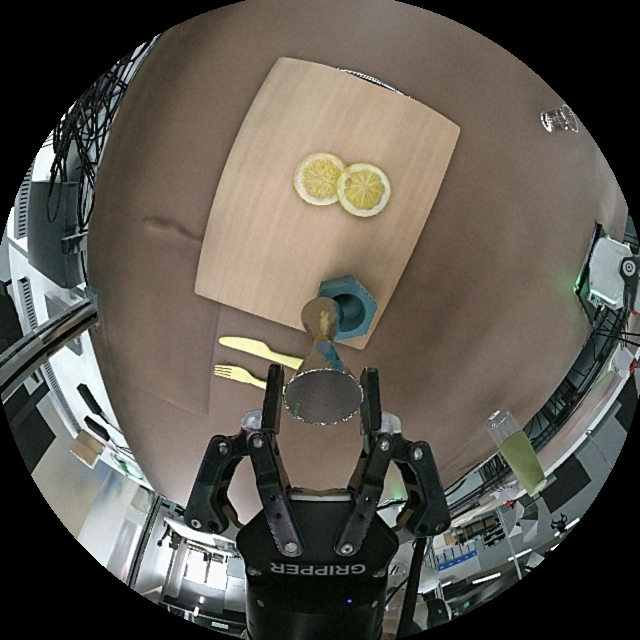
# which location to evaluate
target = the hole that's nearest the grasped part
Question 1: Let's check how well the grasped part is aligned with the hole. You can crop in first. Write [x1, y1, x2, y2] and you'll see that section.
[200, 260, 390, 450]
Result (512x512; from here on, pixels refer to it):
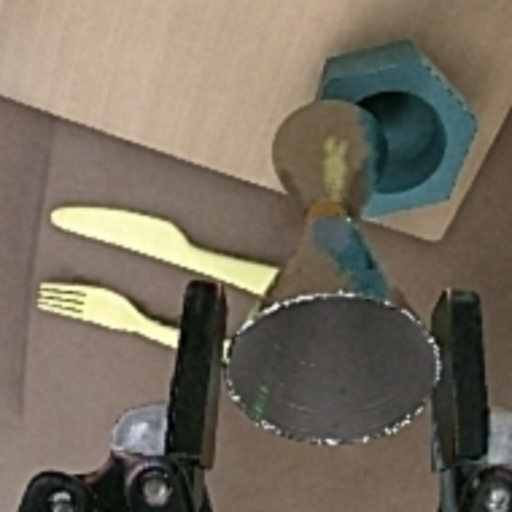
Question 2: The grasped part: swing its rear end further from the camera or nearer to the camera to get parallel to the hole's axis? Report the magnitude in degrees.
0°
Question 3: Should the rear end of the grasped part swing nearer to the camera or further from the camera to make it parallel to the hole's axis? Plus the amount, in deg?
0°
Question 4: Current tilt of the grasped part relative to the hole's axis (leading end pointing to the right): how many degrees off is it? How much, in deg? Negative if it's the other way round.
0
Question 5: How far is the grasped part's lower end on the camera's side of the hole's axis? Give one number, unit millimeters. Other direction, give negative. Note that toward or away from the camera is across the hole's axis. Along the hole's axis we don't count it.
5
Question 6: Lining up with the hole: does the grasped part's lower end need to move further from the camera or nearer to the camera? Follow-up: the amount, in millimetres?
further, 5 mm
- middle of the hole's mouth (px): [391, 144]
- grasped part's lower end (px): [330, 154]
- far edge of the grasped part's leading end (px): [338, 205]
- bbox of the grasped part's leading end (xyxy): [271, 99, 388, 205]
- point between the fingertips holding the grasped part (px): [338, 295]
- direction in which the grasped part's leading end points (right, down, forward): [0.00, -0.43, 0.90]
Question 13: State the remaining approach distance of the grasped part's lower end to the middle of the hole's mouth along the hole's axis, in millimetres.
Hard to tell at this size: probably 0 to 25 mm. A closer look would settle it.
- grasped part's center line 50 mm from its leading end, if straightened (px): [331, 223]
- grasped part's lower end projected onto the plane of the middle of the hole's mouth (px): [329, 141]
